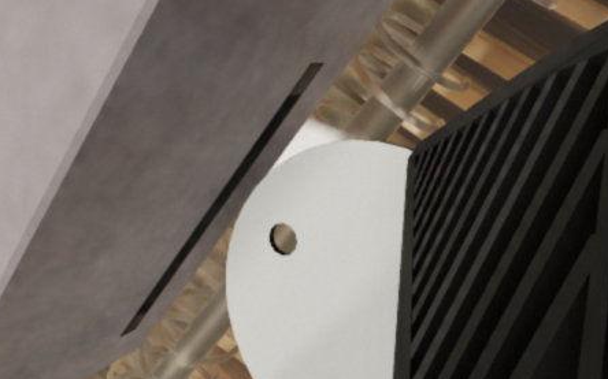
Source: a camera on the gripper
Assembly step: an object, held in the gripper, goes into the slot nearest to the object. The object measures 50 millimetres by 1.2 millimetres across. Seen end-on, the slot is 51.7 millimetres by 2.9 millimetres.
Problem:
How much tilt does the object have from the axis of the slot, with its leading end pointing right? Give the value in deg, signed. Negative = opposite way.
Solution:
-6
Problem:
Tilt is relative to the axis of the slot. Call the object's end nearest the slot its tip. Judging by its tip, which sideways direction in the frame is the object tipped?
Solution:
Left
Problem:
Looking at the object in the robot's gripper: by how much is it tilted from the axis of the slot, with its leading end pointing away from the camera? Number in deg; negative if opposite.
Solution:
4
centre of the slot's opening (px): [209, 216]
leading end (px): [246, 204]
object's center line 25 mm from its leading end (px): [364, 308]
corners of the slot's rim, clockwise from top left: [289, 95], [300, 94], [147, 310], [134, 317]
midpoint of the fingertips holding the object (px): [396, 341]
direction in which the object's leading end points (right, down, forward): [-0.76, -0.57, 0.31]
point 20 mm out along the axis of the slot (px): [290, 312]
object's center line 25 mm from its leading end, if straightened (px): [351, 323]
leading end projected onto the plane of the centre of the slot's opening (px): [236, 193]
